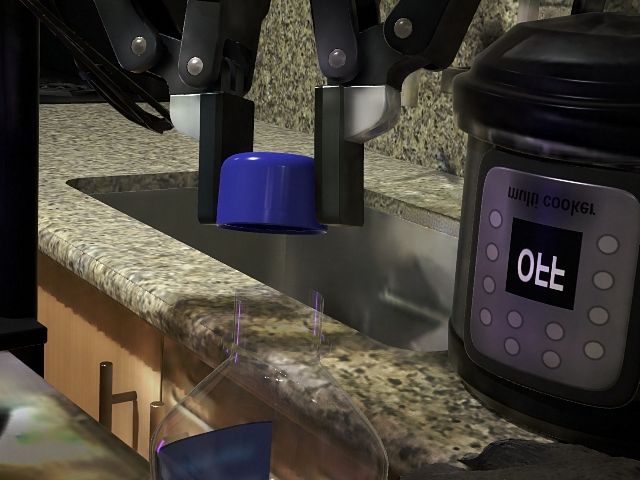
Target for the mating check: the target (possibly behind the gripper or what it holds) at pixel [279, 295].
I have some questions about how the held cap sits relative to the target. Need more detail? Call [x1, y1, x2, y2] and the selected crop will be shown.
[180, 100, 390, 310]
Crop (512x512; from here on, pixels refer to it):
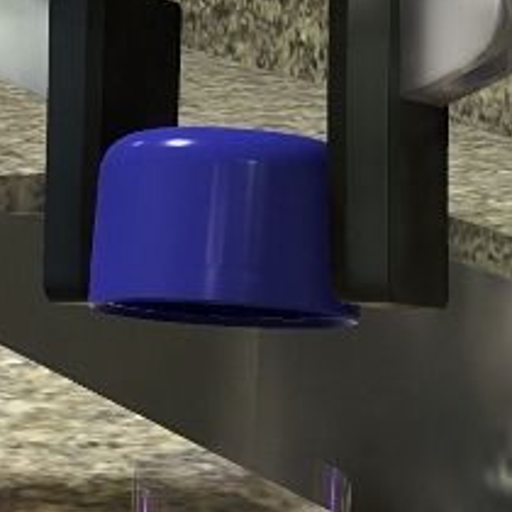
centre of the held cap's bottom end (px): (224, 316)
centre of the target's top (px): (242, 477)
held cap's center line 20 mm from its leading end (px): (234, 143)
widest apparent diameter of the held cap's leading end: 272 px
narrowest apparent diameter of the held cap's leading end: 22 px
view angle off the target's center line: 73°
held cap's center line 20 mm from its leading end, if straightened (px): (234, 144)
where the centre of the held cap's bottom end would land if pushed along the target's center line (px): (215, 475)

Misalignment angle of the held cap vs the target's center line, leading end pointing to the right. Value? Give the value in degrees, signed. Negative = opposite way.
0

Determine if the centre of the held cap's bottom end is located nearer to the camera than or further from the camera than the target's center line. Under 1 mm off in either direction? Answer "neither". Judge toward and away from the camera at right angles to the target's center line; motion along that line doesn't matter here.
neither

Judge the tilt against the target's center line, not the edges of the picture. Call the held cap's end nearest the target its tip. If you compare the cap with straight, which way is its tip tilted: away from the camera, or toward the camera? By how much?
Toward the camera, 18 degrees
